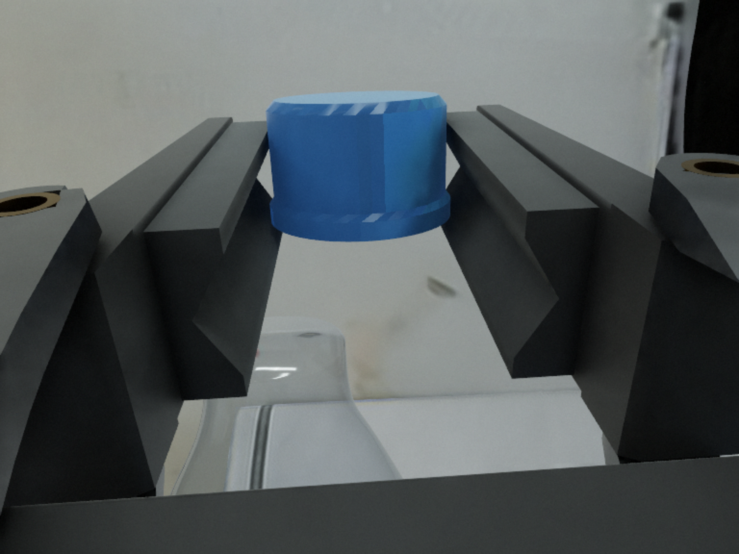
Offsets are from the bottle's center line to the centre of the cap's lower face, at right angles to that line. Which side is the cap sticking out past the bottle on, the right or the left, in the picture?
right
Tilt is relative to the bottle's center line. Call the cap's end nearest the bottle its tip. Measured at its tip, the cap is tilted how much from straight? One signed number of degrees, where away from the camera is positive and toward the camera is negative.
+3°
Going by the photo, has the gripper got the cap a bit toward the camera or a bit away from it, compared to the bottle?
A bit away from the camera, 8.0 mm.
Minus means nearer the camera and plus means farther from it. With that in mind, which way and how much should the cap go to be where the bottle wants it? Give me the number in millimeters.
-8.0 mm
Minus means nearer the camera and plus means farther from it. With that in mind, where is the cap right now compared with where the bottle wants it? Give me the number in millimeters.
+8.0 mm
